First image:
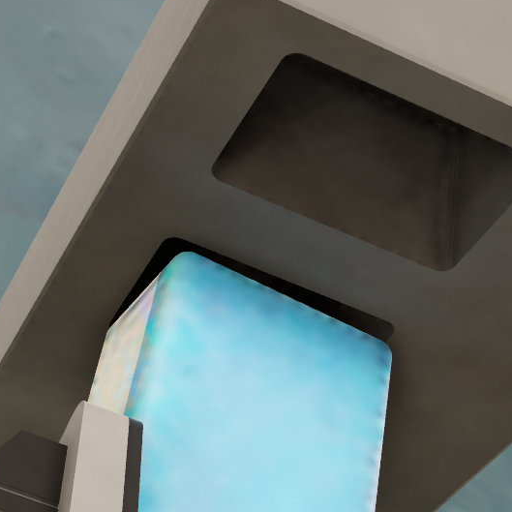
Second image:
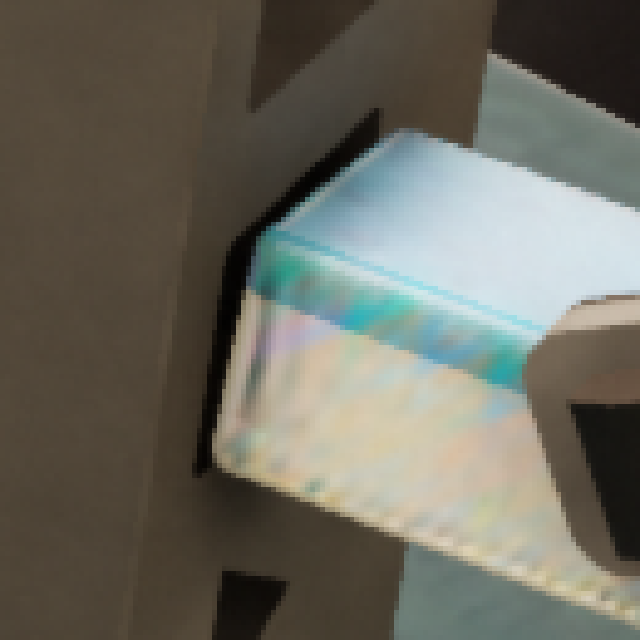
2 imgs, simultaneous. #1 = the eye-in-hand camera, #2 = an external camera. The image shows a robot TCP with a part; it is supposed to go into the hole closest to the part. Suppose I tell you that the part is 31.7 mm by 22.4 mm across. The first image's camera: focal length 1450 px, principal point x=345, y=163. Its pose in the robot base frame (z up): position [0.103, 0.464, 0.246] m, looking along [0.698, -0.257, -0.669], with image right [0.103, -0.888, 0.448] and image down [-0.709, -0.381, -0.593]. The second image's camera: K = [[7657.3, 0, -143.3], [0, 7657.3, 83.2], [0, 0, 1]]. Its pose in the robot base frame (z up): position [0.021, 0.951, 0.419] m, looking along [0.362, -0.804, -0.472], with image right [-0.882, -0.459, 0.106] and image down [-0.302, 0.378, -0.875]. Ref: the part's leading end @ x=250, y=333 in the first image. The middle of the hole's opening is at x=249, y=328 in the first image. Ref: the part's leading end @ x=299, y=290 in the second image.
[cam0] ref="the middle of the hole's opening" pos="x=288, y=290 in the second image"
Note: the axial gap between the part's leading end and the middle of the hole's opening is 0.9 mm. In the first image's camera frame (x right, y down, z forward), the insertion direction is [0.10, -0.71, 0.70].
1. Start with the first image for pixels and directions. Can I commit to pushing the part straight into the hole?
Not yet. Twist the part 5° counterclockwise, as seen from its tail end. Then guide it straight in.
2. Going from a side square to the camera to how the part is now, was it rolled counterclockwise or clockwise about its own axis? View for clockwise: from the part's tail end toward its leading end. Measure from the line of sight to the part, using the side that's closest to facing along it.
Clockwise
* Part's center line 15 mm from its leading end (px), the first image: x=231, y=431
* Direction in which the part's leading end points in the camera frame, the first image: [0.11, -0.73, 0.68]
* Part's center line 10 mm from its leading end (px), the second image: x=406, y=330
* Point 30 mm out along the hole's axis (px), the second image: x=613, y=402
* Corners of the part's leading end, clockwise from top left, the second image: x=251, y=230, x=396, y=117, x=345, y=346, x=199, y=468
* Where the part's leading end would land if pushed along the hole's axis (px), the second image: x=290, y=287
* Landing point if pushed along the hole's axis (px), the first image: x=251, y=327
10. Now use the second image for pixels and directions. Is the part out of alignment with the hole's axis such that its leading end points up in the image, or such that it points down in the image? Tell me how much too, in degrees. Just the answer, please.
Up, 1°
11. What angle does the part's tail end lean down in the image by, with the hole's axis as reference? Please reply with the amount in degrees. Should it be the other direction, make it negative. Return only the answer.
1
